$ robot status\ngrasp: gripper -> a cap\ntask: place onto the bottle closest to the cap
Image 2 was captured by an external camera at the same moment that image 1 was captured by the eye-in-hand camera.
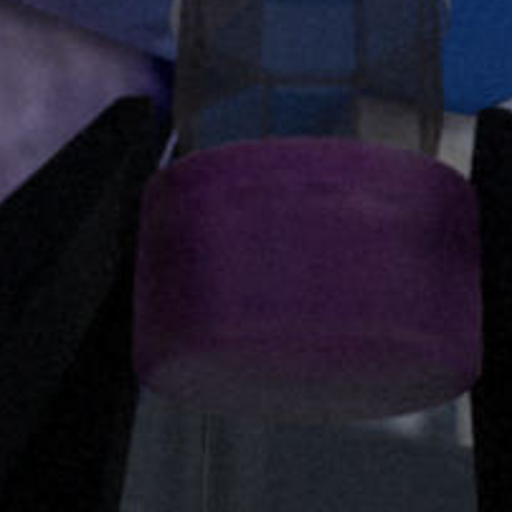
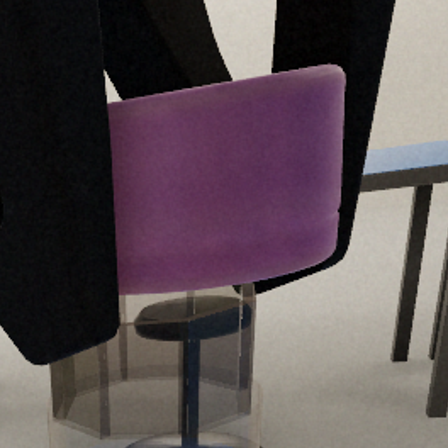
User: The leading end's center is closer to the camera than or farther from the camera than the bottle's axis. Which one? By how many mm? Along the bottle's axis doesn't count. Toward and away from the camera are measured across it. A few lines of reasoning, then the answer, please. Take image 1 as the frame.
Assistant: Image 1: leading end at (309, 208), bottle at (308, 140)
Image 2: leading end at (181, 264), bottle at (149, 300)
Let g be the gap along the axis, d the offset away from image 1's camera, and s the offset to the right in image 1
s ≈ 0.2 mm
In image 1 it looks 6.2 mm out along the axis: 0.9 g + 0.44 d = 6.2
In image 2 it looks 3.5 mm out along the axis: 0.98 g - 0.16 d + 0.14 s = 3.5
Solving: g = 4.4 mm, d = 5.1 mm
Final answer: 5.1 mm farther
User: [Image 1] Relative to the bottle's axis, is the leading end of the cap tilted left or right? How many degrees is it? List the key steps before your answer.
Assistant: Leading end at (309, 208)
10 mm back along its center line: (307, 312)
If it were straight, that would be at (307, 312)
The difference has a component of 0.1 px right
At about 11.76 px/mm, that's 0.1 / 11.76 = 0.0 mm
Its back end leans asin(0.0 / 10) = 0° that way
Final answer: 0 degrees
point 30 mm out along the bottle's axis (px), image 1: (303, 473)
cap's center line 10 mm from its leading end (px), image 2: (182, 165)
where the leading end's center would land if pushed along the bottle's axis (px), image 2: (181, 304)
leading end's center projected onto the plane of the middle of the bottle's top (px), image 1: (310, 165)
